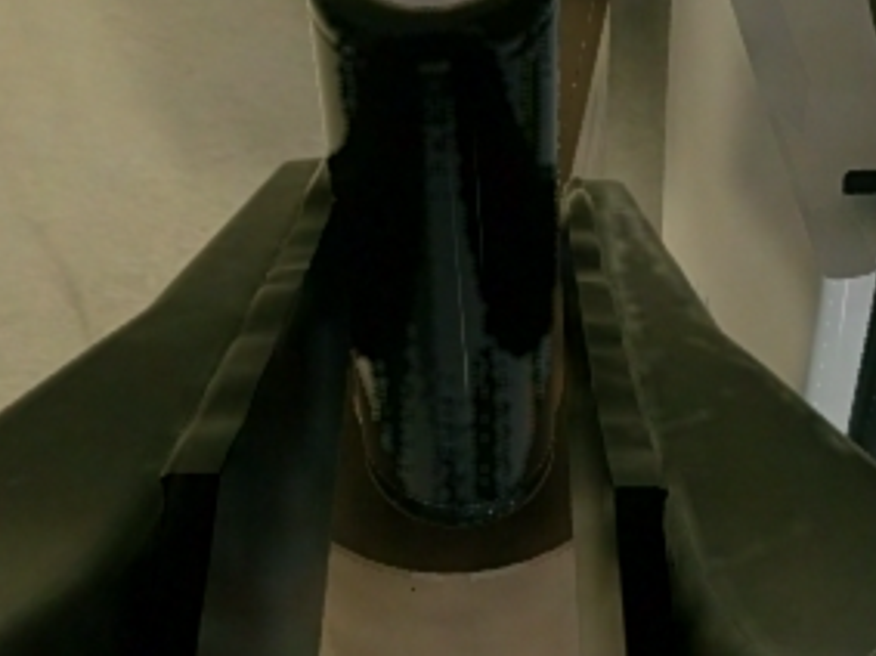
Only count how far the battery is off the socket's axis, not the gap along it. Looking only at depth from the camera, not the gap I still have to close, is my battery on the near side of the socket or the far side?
It's on the near side.
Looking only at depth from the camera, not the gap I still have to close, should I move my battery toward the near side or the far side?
Toward the far side.
